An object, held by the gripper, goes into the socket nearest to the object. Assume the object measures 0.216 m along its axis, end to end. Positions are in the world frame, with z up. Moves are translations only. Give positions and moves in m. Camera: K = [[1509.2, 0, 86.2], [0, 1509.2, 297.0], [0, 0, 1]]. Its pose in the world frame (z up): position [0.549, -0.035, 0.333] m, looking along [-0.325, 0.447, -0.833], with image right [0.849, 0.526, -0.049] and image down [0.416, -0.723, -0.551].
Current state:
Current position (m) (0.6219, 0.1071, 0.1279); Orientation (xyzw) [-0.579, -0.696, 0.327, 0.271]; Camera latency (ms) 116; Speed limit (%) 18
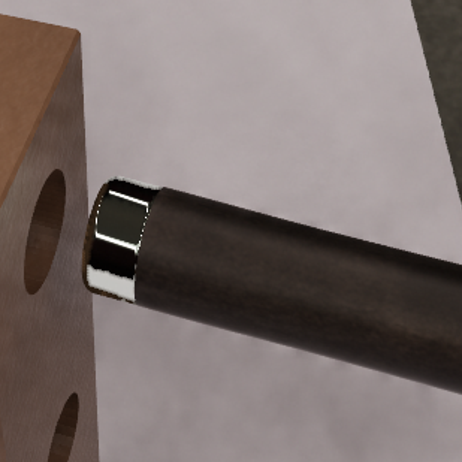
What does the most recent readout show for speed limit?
18%

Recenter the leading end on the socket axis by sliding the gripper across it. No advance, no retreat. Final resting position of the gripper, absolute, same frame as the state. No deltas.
(0.6222, 0.1058, 0.1267)
